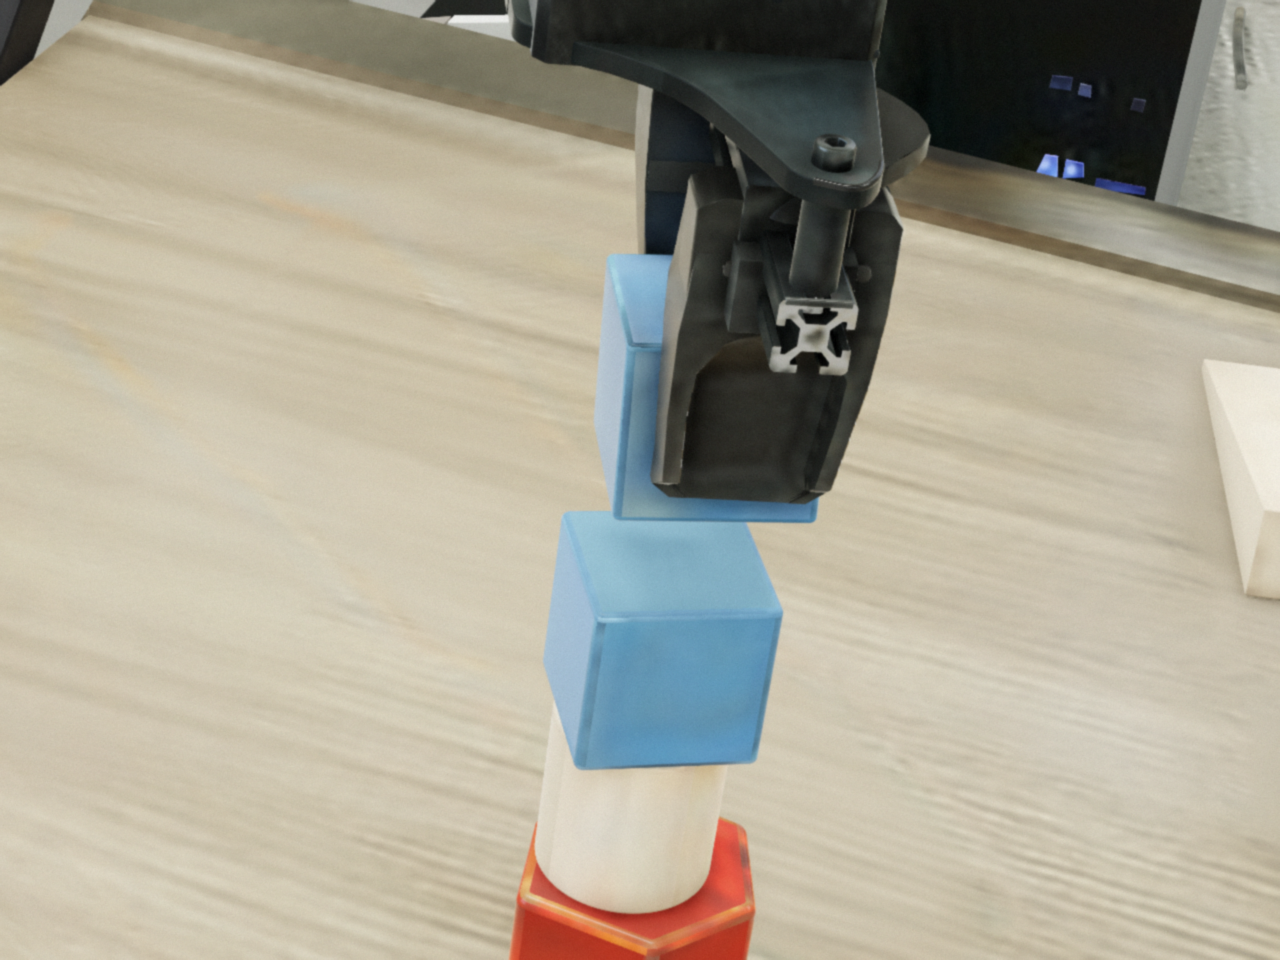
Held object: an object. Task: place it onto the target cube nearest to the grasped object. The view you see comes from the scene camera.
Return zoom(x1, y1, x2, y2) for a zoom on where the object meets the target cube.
zoom(420, 310, 830, 720)
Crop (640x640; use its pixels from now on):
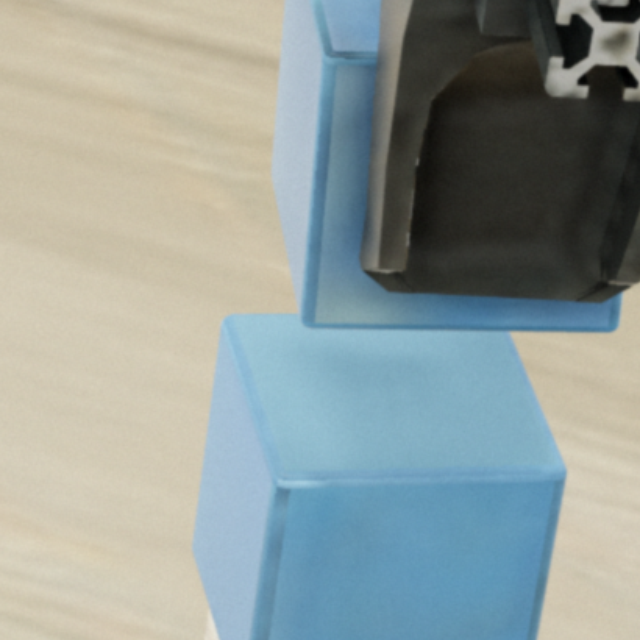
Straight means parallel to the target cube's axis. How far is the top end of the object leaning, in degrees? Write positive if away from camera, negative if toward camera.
+3°
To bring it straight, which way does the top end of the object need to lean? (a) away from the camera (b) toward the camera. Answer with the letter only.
b
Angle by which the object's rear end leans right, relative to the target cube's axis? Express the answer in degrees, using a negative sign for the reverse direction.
-3
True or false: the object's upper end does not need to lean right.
false
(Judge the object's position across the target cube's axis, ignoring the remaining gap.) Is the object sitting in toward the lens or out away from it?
in
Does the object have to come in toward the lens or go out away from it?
out
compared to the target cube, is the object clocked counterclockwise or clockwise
clockwise
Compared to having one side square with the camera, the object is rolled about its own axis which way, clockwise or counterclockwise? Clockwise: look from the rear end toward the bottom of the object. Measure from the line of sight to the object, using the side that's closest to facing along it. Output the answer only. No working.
counterclockwise
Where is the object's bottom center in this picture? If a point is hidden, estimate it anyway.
(440, 253)
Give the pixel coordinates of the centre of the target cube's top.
(392, 389)
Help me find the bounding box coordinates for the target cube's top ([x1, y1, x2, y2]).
[217, 303, 573, 480]
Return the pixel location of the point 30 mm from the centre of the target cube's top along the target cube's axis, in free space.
(432, 129)
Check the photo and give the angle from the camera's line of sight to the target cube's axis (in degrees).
56°
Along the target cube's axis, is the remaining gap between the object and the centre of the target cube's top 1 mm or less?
no
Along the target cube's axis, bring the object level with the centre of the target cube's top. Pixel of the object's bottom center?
(415, 411)
